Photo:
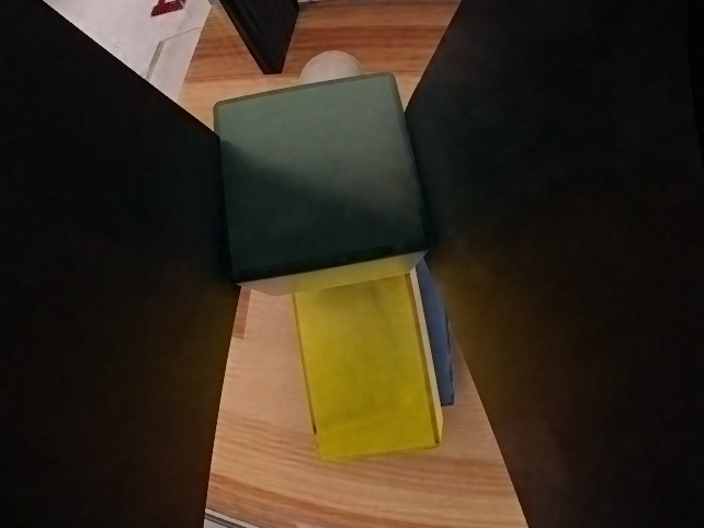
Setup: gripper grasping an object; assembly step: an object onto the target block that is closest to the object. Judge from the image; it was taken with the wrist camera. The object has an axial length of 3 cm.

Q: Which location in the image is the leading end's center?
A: (330, 217)

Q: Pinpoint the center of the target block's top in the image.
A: (356, 334)

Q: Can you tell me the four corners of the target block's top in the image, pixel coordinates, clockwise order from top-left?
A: (281, 223), (394, 198), (441, 449), (317, 463)

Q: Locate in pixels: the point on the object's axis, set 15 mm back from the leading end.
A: (324, 196)

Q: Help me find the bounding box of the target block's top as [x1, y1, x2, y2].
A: [281, 198, 441, 463]

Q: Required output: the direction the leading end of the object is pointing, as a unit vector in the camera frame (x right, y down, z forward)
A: [0.01, 0.27, 0.96]

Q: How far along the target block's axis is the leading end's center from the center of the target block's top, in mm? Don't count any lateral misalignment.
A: Hard to tell when looking along the axis: about 6 to 17 mm. A side view would settle it.

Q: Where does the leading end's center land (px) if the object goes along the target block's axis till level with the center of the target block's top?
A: (346, 232)

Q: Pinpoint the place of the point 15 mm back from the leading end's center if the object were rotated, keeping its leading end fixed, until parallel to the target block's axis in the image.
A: (307, 195)

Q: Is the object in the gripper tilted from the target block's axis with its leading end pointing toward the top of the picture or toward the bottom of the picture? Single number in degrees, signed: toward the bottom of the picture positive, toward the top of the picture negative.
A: -1

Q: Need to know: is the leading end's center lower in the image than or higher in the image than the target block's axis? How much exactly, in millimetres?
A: 24.1 mm higher

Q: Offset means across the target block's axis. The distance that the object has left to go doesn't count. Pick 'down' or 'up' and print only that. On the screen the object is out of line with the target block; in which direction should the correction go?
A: down

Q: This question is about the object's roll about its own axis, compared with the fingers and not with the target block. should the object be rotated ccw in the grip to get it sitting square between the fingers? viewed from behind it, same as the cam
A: no

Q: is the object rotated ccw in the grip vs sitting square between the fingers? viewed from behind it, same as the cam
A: yes

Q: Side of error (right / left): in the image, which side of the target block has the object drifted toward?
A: Left

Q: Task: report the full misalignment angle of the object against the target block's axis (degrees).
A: 11
